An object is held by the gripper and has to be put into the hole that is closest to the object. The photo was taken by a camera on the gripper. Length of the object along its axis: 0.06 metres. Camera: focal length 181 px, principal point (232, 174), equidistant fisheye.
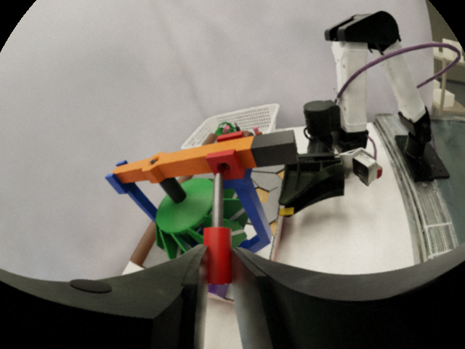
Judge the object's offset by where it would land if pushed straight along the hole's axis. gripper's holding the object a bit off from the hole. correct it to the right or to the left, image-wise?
to the right

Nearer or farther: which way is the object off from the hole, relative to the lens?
Farther

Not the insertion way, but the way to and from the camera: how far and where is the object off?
3.4 mm too far from the camera

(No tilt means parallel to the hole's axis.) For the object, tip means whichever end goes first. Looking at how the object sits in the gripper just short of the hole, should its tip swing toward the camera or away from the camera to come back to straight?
Its tip should swing 14° away from the camera.

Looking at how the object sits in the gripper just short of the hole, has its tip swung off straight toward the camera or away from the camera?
Its tip has swung 14° toward the camera.

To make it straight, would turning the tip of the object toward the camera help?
No

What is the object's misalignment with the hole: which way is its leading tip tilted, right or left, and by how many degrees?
Left, 20 degrees

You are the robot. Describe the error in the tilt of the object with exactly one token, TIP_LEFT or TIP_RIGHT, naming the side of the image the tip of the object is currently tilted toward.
TIP_LEFT
